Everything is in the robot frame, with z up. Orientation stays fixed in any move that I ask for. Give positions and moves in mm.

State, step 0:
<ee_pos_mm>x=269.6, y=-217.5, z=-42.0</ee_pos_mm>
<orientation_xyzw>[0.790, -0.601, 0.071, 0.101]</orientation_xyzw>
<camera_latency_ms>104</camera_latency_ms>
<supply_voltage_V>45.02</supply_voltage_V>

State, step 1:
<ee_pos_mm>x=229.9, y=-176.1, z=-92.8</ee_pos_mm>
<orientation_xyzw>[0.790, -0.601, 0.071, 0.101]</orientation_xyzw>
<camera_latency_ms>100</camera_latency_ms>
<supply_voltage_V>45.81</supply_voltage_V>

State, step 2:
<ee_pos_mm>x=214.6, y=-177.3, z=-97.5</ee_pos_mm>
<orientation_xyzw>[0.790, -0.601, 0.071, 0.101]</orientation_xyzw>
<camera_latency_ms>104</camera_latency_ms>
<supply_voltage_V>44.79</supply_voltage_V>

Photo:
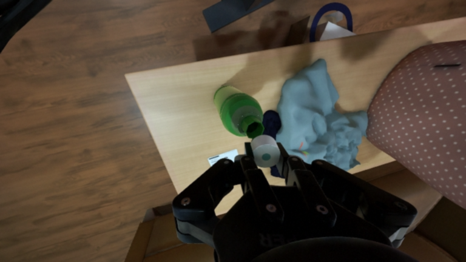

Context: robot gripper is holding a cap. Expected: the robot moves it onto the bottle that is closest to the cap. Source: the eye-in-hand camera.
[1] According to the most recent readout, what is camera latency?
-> 104 ms
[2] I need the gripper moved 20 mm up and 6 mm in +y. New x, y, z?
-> x=214.6, y=-171.3, z=-77.5
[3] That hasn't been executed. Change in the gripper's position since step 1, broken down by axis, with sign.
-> x=-15.3, y=-1.2, z=-4.7
